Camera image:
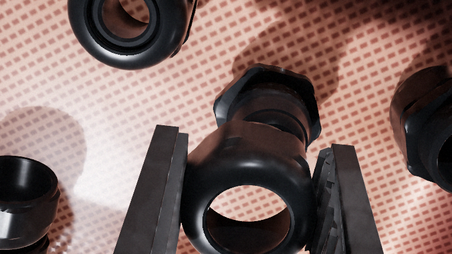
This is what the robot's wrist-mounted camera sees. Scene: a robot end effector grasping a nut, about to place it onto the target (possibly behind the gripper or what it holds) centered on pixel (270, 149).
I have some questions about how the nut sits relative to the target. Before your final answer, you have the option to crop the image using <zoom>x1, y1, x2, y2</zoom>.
<zoom>140, 44, 350, 254</zoom>
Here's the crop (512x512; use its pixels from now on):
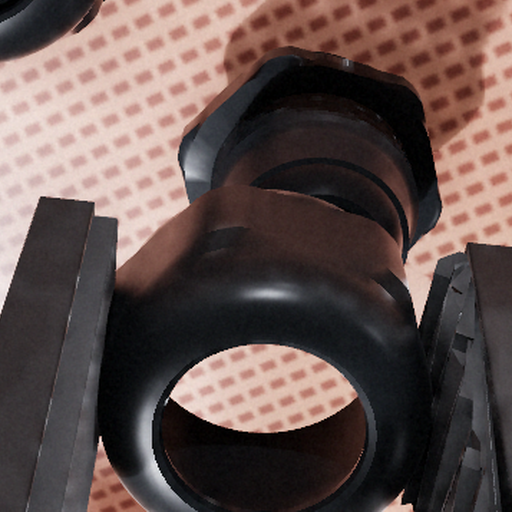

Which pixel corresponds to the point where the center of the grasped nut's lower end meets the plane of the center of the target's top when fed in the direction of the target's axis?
[262, 257]

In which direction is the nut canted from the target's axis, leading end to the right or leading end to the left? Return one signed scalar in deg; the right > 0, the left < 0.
0

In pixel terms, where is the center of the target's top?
[317, 257]

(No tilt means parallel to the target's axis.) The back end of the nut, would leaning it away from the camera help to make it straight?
Yes

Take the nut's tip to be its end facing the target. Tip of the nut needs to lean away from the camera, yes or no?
No

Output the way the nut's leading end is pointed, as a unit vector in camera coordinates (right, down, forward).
[0.04, -0.39, 0.92]

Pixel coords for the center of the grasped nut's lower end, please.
[262, 322]

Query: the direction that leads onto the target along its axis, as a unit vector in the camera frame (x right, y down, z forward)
[0.04, -0.42, 0.90]

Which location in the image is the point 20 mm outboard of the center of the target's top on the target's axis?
[324, 329]
